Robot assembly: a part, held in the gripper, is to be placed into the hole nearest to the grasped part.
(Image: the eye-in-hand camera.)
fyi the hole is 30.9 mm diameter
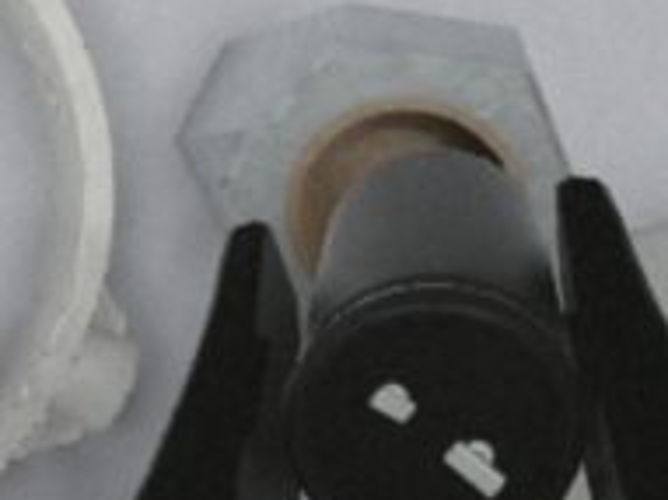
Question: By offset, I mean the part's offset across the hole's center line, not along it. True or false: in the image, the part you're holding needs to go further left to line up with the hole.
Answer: True
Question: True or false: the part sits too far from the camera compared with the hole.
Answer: False
